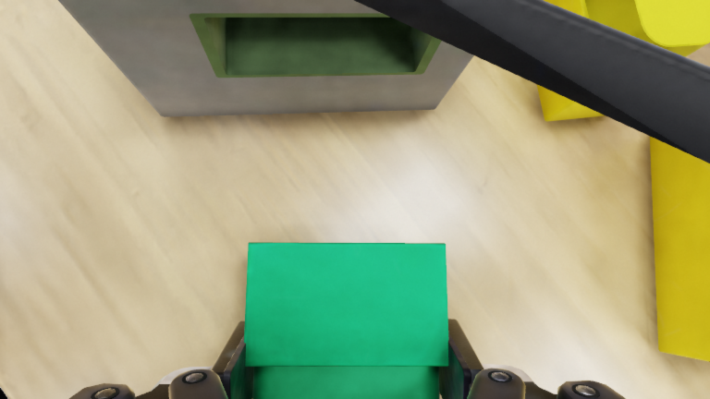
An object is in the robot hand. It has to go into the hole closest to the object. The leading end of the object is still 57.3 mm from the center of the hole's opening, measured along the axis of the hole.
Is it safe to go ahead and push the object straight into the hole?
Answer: No. Tilt the object's back end 4° to the right, pivoting on its leading end. Twist it 5° clockwise, as seen from its back end. Move the object 3.1 mm to the left and 32.7 mm toward the viewer. Then guide it straight in.
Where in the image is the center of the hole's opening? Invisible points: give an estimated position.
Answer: (324, 48)
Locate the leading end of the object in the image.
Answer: (347, 245)
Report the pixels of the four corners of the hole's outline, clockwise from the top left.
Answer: (203, 17), (442, 17), (414, 72), (226, 75)
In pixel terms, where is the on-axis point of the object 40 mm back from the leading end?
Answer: (346, 364)
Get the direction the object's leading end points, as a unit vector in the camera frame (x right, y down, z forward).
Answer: [0.00, -0.99, 0.17]
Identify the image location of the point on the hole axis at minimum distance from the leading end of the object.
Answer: (336, 237)
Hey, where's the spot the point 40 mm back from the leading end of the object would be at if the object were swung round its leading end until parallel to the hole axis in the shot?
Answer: (355, 364)
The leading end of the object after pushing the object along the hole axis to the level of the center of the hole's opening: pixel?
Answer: (337, 93)
